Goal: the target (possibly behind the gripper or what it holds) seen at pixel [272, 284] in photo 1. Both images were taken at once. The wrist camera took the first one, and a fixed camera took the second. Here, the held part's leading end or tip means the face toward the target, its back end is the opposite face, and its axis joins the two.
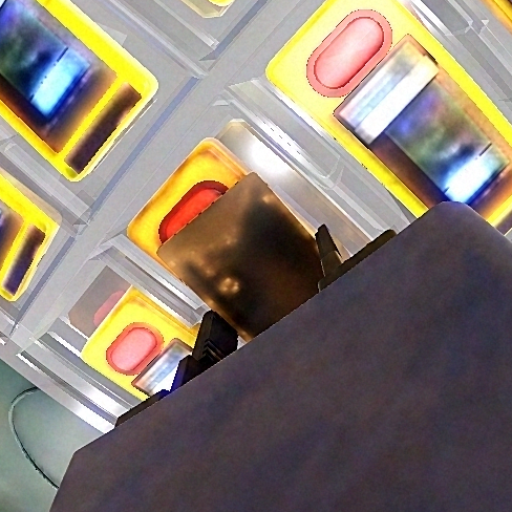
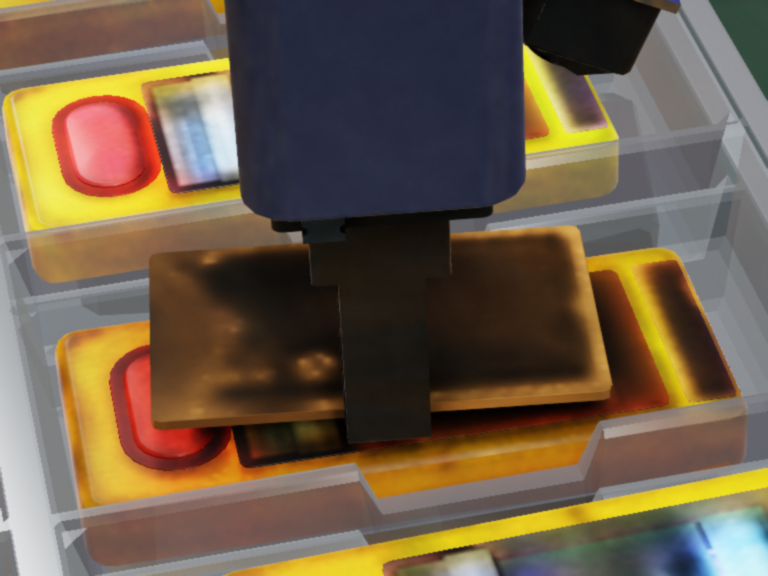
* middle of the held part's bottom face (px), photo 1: (272, 285)
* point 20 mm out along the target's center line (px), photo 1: (271, 308)
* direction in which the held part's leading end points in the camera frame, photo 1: [0.03, -0.34, 0.94]
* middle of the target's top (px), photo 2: (394, 370)
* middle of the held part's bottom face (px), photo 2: (373, 328)
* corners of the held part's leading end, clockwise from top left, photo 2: (149, 261), (578, 232), (613, 399), (151, 431)
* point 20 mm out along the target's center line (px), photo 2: (390, 288)
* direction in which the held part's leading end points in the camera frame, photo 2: [0.03, 0.81, 0.59]
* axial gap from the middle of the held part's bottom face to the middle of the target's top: 8.6 mm
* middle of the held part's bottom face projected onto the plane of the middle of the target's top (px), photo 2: (375, 362)
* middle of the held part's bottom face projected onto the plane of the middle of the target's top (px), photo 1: (272, 275)
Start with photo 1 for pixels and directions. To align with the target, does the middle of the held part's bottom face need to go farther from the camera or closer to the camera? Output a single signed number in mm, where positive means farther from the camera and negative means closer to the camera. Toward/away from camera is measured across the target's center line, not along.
4.5
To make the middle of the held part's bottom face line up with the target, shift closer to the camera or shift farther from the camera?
farther
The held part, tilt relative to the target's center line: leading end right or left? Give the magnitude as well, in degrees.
left, 1 degree
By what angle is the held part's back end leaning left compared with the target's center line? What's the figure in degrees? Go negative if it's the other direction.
-1
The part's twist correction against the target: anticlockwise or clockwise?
The twist correction is anticlockwise.
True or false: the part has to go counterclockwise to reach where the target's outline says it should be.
True.
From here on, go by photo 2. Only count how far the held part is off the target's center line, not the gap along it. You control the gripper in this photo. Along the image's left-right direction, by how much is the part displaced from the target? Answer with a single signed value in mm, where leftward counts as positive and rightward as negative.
+3.7 mm
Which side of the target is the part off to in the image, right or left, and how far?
Left, 3.7 mm
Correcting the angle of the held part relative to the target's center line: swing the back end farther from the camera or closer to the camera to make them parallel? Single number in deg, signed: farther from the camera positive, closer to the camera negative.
-1
